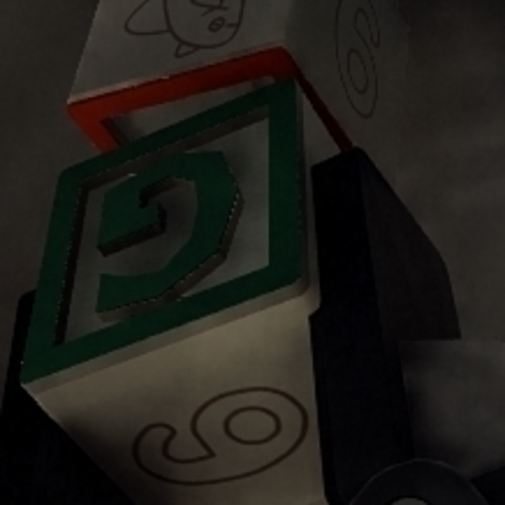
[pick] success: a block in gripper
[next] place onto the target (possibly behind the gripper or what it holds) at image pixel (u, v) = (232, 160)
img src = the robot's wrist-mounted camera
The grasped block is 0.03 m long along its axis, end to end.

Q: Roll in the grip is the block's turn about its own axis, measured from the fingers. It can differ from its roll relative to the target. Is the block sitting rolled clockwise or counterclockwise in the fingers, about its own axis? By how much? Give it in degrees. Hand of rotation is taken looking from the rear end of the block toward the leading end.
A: 3° clockwise

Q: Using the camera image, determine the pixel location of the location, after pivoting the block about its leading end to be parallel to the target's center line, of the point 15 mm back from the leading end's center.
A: (216, 329)

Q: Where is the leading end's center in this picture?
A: (238, 213)

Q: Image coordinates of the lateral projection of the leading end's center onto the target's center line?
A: (223, 206)

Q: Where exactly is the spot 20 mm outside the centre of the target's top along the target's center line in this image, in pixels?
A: (203, 309)

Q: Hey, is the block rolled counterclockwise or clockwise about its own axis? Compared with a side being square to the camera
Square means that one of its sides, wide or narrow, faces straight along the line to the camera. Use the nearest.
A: counterclockwise

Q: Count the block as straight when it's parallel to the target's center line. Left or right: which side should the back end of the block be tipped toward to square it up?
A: Left

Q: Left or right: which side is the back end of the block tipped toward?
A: Right

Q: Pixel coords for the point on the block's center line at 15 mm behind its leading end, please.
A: (236, 312)

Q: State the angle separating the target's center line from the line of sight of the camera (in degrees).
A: 53

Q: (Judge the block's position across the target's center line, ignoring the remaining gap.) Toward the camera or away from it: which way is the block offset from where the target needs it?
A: Away

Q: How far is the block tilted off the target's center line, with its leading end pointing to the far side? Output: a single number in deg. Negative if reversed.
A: 12

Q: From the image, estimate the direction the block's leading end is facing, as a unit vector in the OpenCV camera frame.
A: [-0.02, -0.52, 0.85]

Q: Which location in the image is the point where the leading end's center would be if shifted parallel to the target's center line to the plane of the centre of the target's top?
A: (246, 167)
